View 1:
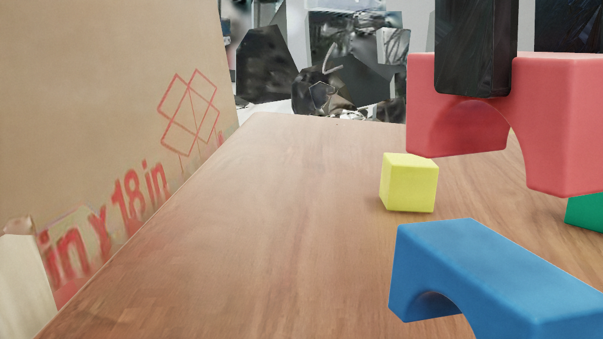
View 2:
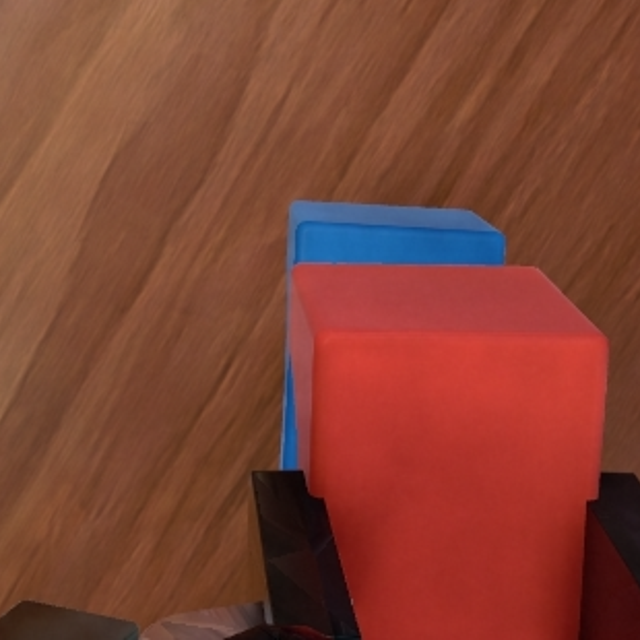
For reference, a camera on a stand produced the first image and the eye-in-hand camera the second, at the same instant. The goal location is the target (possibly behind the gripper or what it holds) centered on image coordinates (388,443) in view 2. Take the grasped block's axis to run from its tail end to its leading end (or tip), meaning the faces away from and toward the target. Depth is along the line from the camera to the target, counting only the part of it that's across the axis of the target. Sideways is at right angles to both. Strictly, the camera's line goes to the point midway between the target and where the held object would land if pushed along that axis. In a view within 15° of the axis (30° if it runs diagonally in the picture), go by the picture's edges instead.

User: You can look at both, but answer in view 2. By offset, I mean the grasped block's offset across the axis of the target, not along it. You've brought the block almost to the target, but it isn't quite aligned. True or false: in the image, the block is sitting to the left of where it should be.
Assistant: True

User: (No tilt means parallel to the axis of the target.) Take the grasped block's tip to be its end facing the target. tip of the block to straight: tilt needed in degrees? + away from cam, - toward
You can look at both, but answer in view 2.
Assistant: +6°

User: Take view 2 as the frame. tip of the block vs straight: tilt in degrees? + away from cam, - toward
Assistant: -6°

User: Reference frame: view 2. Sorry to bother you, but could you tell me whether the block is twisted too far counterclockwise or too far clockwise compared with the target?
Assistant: Counterclockwise

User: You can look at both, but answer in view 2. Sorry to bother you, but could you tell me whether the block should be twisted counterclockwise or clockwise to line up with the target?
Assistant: Clockwise
